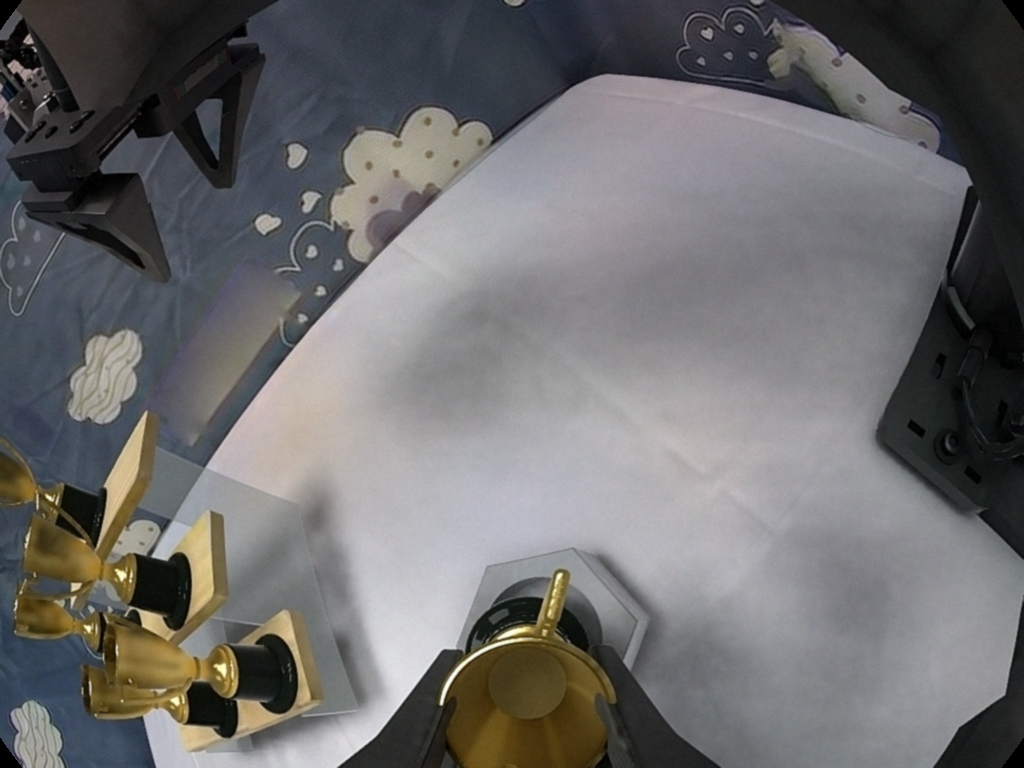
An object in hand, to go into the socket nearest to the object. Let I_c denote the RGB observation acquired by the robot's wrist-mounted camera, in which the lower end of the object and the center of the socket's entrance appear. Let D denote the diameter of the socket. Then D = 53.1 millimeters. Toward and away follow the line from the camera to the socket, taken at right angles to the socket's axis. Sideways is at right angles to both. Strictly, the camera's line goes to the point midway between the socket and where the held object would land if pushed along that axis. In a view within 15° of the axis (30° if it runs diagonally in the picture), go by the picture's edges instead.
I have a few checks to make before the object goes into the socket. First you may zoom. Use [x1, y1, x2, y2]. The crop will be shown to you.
[230, 288, 710, 768]
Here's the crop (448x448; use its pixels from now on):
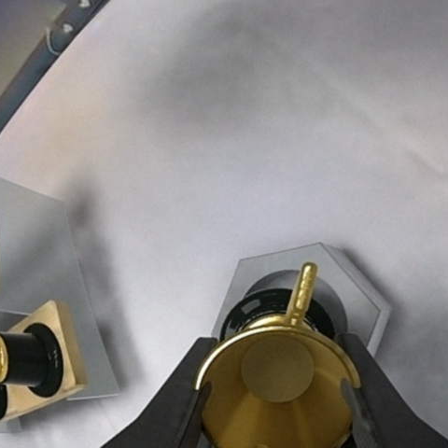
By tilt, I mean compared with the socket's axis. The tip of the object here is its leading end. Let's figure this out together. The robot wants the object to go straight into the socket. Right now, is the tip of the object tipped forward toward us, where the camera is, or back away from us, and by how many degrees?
Back away from us, 24 degrees.
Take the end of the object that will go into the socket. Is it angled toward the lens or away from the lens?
Away from the lens
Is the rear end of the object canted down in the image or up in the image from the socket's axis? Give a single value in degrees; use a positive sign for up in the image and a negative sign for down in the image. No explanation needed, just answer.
-6
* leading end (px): (277, 343)
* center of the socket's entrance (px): (288, 327)
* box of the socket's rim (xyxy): [236, 269, 347, 383]
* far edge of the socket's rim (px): (236, 336)
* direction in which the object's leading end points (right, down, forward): [0.04, 0.49, 0.87]
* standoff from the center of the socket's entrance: 11 mm
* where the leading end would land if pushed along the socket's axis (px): (288, 340)
